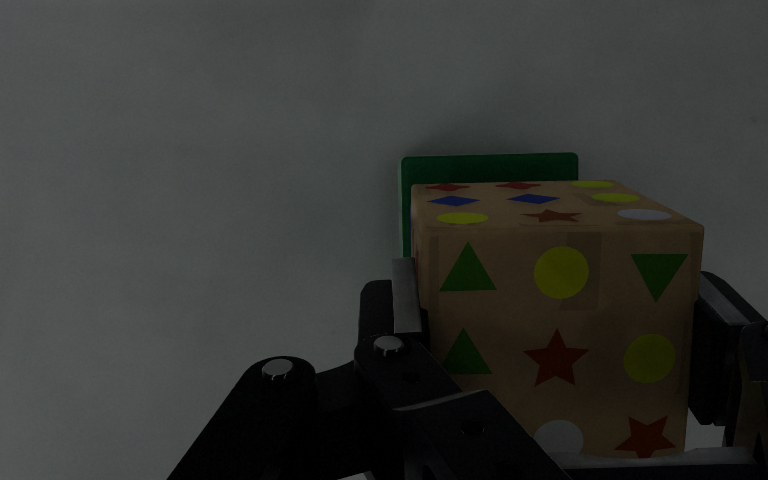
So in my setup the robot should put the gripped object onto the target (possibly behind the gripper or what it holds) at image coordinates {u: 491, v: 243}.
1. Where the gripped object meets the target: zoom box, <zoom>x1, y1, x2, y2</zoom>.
<zoom>280, 70, 690, 480</zoom>
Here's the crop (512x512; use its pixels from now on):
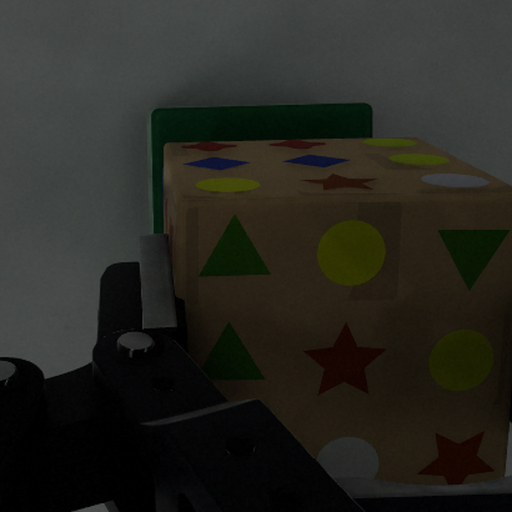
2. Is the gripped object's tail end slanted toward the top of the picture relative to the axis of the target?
No
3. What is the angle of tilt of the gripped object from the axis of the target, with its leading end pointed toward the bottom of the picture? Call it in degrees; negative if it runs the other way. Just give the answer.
-7
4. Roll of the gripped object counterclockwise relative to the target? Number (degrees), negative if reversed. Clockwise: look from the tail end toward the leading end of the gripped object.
-1
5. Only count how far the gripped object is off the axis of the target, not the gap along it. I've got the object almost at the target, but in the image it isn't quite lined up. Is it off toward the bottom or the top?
bottom
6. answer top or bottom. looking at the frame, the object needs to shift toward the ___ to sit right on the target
top
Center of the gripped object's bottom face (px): [286, 261]
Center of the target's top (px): [263, 216]
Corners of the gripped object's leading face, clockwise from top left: [162, 140], [417, 136], [402, 374], [164, 378]
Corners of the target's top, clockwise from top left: [151, 108], [374, 102], [372, 321], [156, 327]
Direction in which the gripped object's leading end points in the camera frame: [0.00, -0.24, 0.97]
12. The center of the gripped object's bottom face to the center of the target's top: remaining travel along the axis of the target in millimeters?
Unclear from nearly end-on: about 0 to 15 mm. A side view would help.
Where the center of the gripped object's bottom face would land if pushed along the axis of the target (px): [279, 253]
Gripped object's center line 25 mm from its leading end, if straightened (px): [310, 284]
